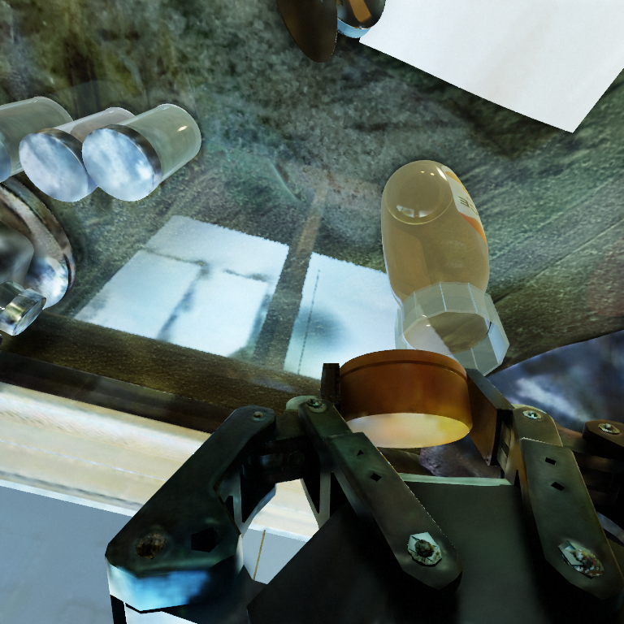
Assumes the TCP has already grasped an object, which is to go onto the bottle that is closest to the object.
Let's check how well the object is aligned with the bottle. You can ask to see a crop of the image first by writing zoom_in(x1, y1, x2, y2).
zoom_in(250, 200, 610, 560)
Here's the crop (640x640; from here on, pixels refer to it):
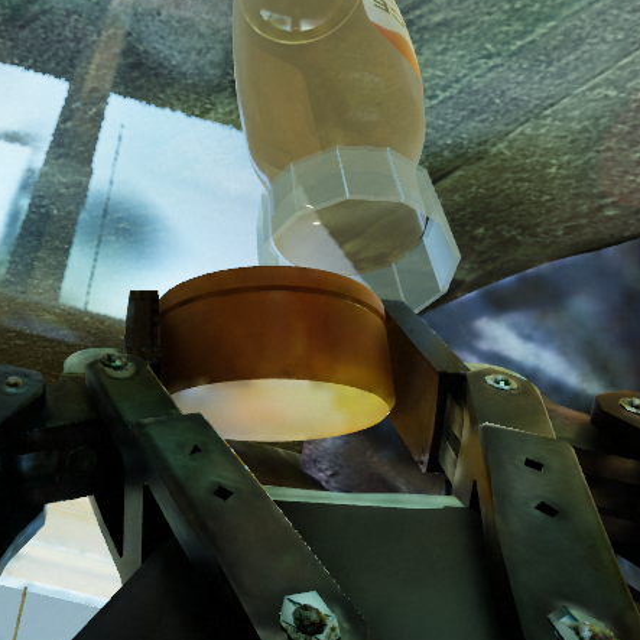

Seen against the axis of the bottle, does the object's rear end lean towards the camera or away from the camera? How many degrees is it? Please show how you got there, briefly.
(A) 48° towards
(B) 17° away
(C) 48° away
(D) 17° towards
If it were straight, the object would be seen about 49° from end-on
It's seen about 66° from end-on
Its rear end leans 66 - 49 = 17° away from the camera, so its leading end points towards the camera
Answer: B

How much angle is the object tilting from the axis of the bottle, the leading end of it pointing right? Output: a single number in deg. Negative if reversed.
1
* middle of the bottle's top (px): (355, 268)
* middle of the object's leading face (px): (263, 315)
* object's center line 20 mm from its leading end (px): (269, 397)
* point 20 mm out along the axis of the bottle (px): (369, 330)
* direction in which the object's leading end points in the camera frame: [0.06, -0.83, 0.55]
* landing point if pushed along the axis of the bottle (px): (260, 270)
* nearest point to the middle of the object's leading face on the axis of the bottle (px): (365, 314)
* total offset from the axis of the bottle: 23.4 mm
